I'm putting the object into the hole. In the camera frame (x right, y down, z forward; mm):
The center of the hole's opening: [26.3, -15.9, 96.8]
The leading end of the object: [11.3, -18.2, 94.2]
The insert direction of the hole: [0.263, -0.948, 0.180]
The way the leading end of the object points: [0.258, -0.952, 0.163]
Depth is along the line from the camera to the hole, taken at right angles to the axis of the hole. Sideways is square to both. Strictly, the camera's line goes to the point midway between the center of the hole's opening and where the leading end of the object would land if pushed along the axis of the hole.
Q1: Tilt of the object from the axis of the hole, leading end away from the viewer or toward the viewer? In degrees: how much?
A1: 1.0° toward

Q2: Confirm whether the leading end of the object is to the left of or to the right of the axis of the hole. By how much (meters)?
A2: 0.014 m left

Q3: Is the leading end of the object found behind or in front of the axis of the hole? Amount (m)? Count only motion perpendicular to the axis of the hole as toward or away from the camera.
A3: 0.005 m in front
